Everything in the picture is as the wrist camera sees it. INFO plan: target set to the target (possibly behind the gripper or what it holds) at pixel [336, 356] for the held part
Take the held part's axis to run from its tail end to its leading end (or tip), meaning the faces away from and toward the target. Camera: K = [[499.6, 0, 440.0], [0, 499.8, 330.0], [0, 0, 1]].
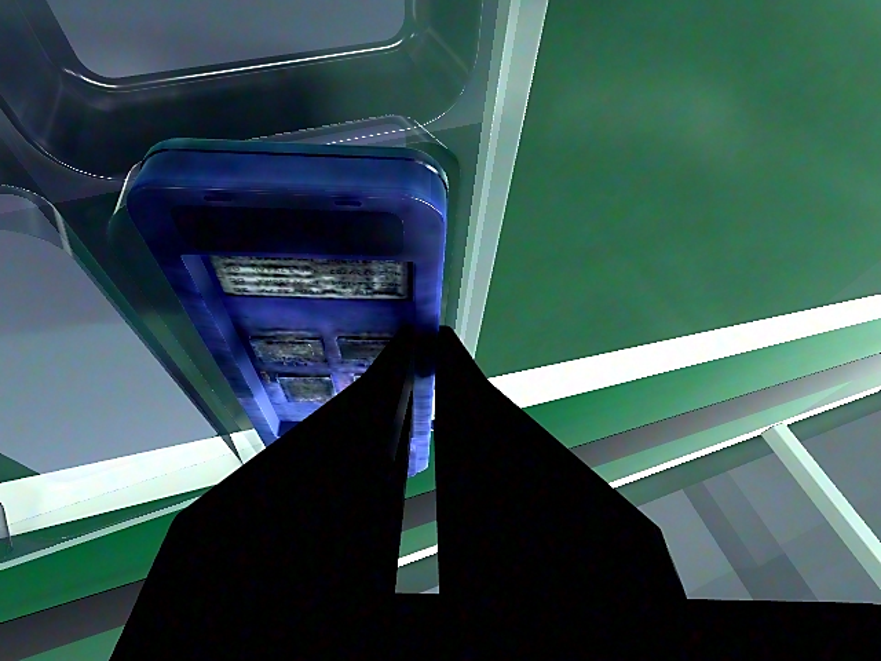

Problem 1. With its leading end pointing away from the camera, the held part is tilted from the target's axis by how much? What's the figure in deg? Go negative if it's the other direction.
3
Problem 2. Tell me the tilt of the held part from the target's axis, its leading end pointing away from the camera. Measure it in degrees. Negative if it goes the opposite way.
3
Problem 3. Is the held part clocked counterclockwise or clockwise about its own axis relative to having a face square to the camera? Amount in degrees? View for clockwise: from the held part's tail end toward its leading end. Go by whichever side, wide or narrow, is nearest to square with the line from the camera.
counterclockwise, 10 deg
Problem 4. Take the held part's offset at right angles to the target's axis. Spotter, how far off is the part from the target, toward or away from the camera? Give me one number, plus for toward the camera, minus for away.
+31.2 mm
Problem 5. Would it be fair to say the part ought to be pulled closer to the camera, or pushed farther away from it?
pushed
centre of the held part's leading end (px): (346, 345)
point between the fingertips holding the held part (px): (426, 345)
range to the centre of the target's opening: 17.7 cm
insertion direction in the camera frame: [-0.36, -0.78, 0.51]
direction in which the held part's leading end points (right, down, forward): [0.00, -0.81, 0.59]
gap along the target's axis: 16.8 mm
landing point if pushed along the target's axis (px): (331, 299)
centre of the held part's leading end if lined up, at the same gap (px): (349, 397)
